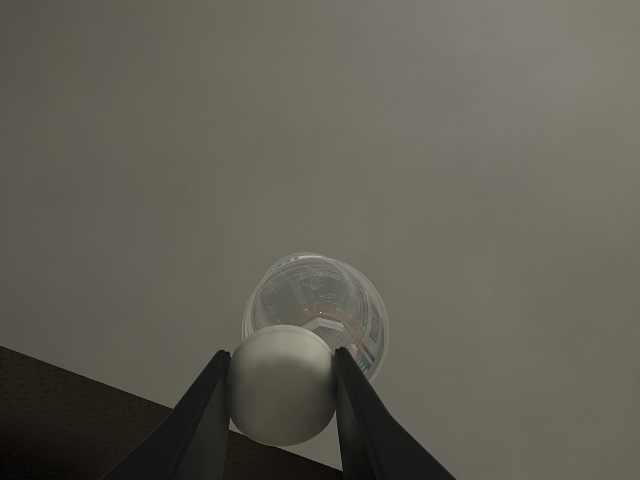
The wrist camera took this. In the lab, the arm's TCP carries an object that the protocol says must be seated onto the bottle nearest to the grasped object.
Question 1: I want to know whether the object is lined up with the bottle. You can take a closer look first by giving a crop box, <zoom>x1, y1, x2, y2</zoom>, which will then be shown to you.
<zoom>150, 190, 440, 480</zoom>
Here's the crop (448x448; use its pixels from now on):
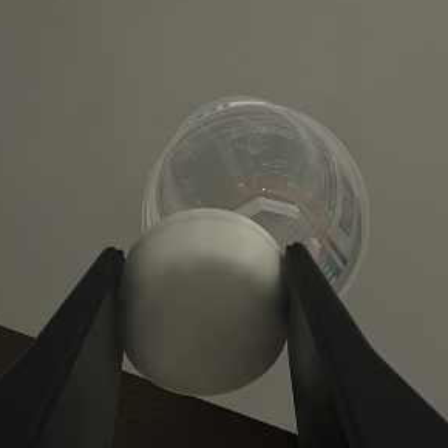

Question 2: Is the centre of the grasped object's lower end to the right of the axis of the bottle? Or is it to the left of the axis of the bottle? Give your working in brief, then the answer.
Leading end at [205, 284], bottle at [269, 255]
Gap along the axis ≈ 38.8 mm
Pushed straight on, it lands at [206, 238]
Its miss has a component of 62.6 px to the left
Scale that way ≈ 4.54 px/mm
Offset = 62.6 / 4.54 = 13.8 mm
Final answer: left

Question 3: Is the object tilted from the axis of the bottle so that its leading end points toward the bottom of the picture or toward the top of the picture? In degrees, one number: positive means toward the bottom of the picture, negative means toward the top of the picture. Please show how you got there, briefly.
Leading end at [205, 284]
10 mm back along its center line: [204, 318]
If it were straight, that would be at [204, 300]
The difference has a component of 18.5 px toward the bottom of the picture
At about 6.37 px/mm, that's 18.5 / 6.37 = 2.9 mm
Its tail end leans asin(2.9 / 10) = 17° that way, so its leading end points toward the top of the picture
Final answer: -17

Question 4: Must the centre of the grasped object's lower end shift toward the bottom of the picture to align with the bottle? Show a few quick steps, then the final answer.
Leading end at [205, 284], bottle at [269, 255]
Gap along the axis ≈ 38.8 mm
Pushed straight on, it lands at [206, 238]
Its miss has a component of 17.9 px toward the top of the picture
Scale that way ≈ 4.54 px/mm
Offset = 17.9 / 4.54 = 3.9 mm
Final answer: yes

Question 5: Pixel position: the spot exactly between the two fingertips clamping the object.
[198, 258]

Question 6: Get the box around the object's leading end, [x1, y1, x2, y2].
[121, 208, 288, 355]

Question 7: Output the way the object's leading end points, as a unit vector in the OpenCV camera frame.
[-0.06, -0.28, 0.96]

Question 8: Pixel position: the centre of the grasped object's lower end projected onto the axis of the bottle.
[286, 306]
